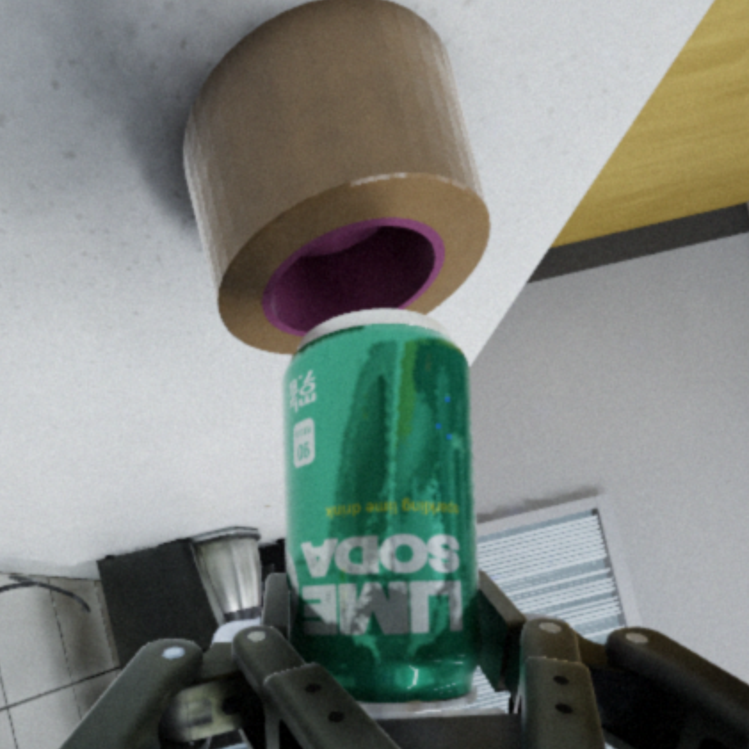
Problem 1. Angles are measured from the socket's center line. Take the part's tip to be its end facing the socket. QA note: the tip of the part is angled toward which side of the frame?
Right
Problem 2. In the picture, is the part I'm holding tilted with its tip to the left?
No
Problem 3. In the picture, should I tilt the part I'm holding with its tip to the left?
Yes
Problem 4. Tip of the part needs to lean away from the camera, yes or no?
No
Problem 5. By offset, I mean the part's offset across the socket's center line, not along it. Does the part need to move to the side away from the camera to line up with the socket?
Yes
